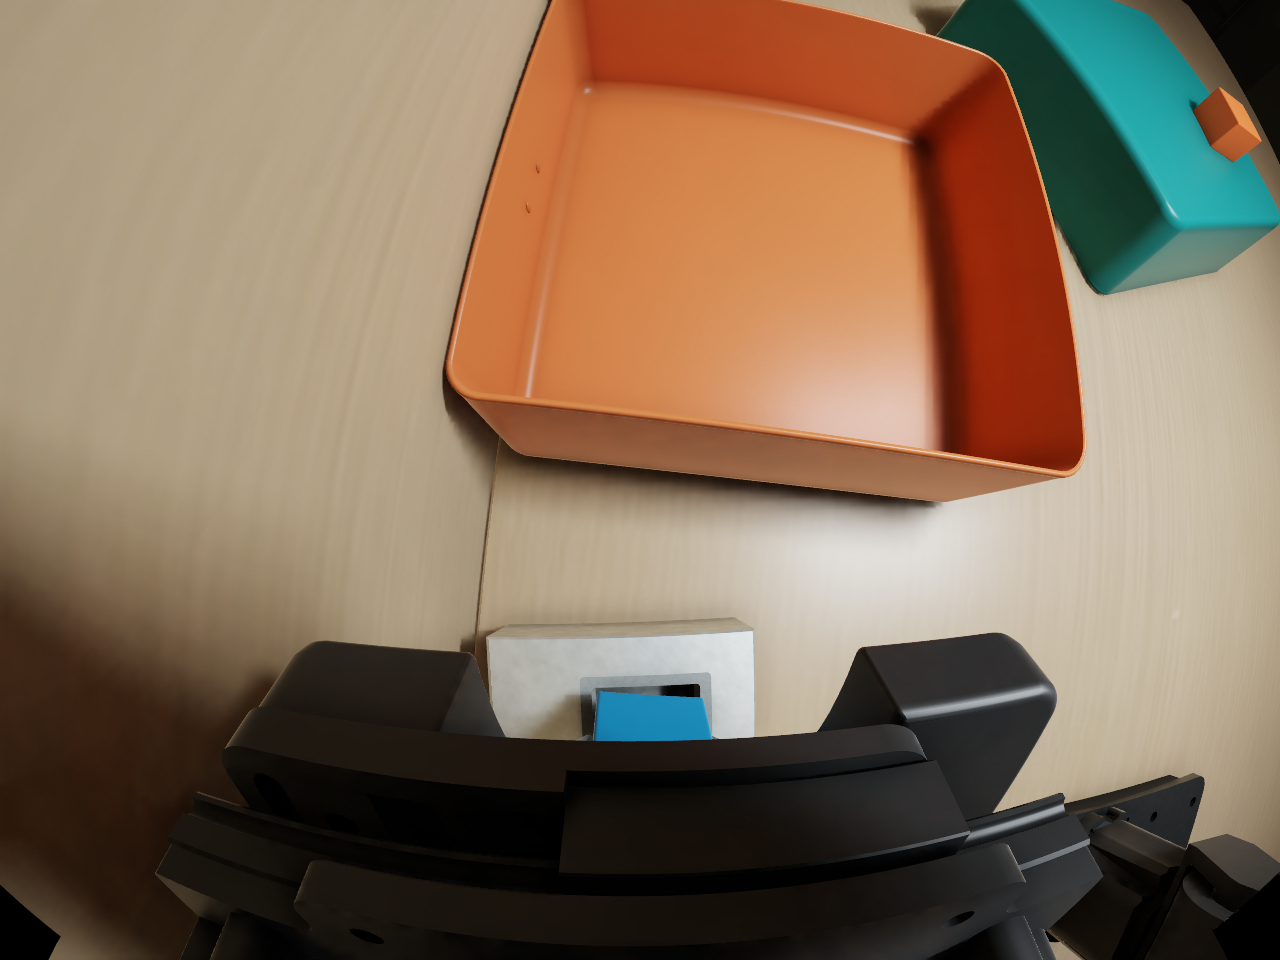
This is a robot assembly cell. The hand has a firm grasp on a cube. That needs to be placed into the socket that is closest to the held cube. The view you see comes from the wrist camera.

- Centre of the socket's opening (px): (647, 736)
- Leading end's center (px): (645, 735)
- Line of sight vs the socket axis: 18 degrees
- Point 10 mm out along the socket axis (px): (648, 747)
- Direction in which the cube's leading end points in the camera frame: [-0.02, -0.17, 0.99]
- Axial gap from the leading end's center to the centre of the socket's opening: 8.3 mm
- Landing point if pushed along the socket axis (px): (645, 727)
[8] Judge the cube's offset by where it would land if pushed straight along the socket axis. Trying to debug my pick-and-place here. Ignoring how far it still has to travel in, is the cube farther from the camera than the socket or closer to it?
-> Closer
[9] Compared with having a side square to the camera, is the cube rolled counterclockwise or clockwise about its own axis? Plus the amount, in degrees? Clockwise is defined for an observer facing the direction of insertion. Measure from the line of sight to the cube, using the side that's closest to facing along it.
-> 8 degrees clockwise
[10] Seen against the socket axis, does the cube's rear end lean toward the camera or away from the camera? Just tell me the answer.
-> Away
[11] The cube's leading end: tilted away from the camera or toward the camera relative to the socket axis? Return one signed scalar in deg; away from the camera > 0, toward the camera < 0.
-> -17
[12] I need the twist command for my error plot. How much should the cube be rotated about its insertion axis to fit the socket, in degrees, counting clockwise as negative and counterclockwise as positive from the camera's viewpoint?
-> 7°
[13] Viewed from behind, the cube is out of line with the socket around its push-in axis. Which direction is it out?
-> Clockwise
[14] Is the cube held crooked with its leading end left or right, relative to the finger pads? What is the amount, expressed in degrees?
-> Can't tell exactly from this view: somewhere between 15 degrees left and 13 degrees right. I'd look again from closer, or from another side.
